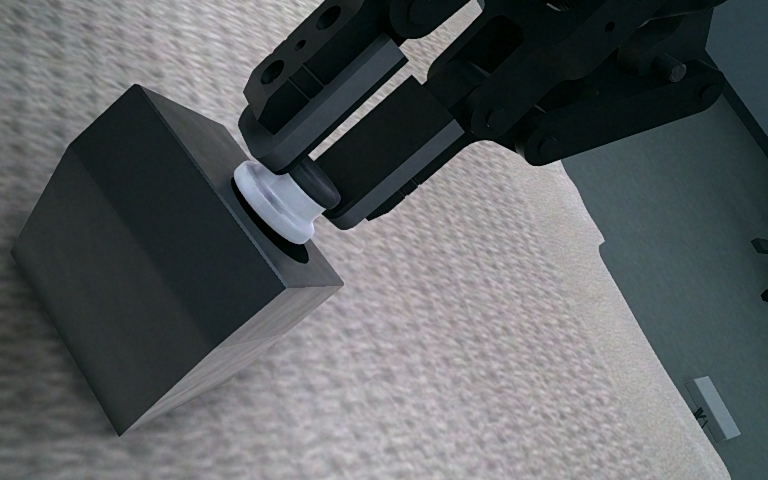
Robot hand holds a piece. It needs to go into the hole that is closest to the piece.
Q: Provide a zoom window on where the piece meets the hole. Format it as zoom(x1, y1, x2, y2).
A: zoom(140, 120, 340, 320)
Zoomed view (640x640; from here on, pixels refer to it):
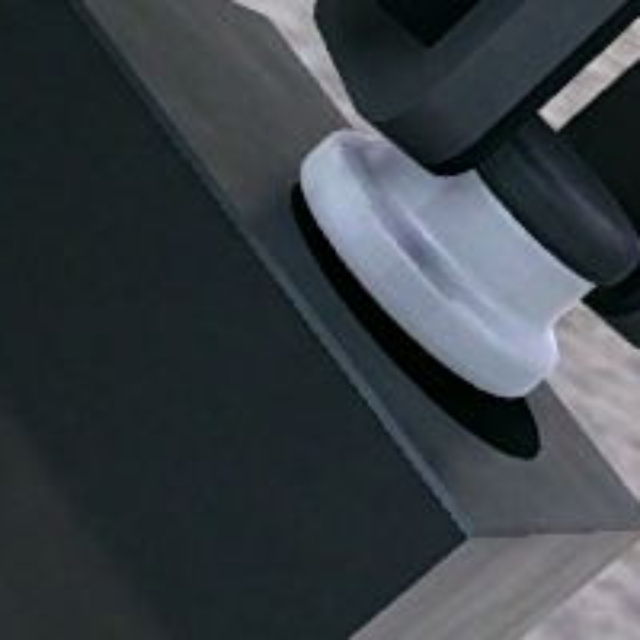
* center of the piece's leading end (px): (410, 283)
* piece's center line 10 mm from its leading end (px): (511, 191)
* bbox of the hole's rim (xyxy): [290, 182, 540, 459]
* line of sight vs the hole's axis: 76°
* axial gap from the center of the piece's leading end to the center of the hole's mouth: 0.9 mm
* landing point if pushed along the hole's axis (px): (400, 291)
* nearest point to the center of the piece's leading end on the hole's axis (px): (428, 311)
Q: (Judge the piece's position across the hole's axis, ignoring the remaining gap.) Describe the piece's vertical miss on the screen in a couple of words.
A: Too far up
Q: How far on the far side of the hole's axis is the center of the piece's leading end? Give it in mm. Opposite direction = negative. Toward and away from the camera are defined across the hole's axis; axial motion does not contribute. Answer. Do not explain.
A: 1.5
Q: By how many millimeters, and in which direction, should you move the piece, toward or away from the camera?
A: 1.5 mm toward the camera
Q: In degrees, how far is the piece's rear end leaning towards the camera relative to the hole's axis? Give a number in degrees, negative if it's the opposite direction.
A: 0
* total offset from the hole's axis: 2.8 mm
